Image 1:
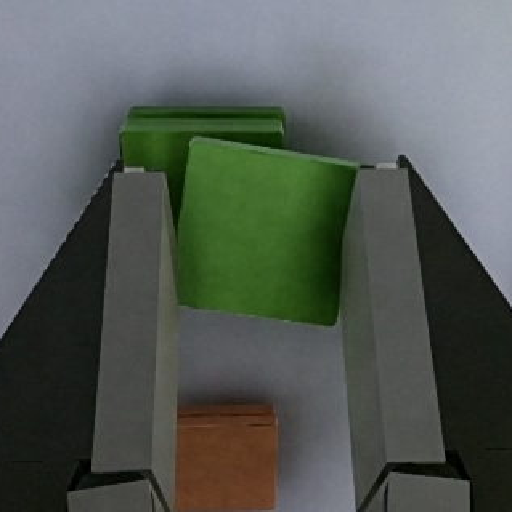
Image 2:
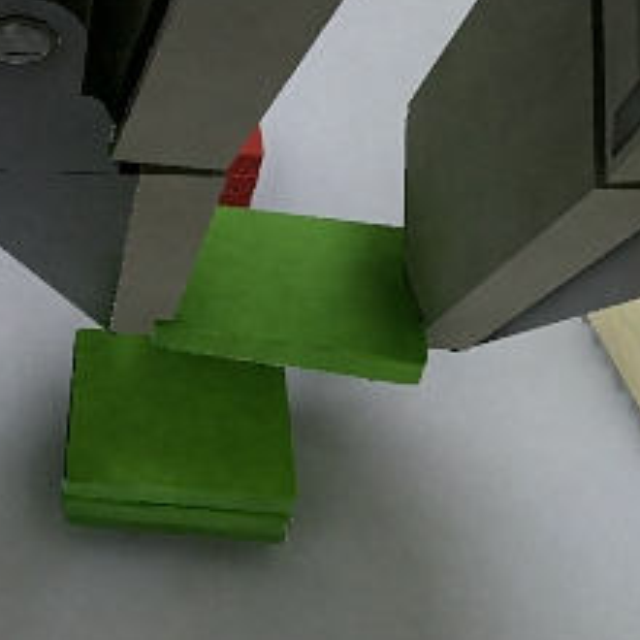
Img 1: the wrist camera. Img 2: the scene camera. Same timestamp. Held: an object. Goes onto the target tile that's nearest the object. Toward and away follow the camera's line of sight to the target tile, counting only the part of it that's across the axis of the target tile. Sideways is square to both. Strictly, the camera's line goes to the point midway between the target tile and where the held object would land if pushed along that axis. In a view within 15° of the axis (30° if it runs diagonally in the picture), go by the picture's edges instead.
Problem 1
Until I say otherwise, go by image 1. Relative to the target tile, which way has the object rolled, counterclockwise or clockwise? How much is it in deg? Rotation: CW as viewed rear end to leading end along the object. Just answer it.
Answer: 9° clockwise

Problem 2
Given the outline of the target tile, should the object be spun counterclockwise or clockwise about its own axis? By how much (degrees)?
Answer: 9° counterclockwise

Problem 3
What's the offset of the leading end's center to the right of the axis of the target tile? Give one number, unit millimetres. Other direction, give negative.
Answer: 10

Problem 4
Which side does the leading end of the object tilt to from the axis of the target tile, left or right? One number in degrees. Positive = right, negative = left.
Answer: 1

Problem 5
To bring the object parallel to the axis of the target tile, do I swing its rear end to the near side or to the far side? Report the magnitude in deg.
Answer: 6° to the far side

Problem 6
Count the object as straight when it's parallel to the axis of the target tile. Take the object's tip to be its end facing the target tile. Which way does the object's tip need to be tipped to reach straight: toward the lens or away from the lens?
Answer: Toward the lens, by 6°.

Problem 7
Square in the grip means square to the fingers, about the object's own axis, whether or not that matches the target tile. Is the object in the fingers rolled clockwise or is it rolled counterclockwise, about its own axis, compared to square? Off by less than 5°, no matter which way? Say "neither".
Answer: Clockwise

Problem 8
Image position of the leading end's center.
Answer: [266, 232]

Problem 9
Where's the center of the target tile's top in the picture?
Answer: [203, 204]

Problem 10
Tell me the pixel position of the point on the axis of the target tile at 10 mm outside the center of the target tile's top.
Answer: [201, 235]

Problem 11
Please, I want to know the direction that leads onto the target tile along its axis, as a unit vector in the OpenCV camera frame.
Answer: [-0.04, -0.52, 0.85]

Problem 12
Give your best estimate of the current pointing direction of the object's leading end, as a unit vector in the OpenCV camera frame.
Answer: [-0.04, -0.43, 0.90]

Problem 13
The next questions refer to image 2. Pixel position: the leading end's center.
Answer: [289, 297]

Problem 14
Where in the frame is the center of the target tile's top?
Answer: [178, 405]

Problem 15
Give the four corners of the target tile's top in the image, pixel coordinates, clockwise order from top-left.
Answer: [74, 325], [283, 338], [301, 500], [61, 480]

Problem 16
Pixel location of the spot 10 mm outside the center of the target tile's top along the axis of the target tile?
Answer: [191, 342]

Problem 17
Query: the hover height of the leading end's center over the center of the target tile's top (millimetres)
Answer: 15

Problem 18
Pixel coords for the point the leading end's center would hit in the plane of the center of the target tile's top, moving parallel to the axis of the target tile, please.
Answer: [261, 392]

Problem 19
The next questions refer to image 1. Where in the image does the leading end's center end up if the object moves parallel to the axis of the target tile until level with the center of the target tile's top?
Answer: [262, 187]
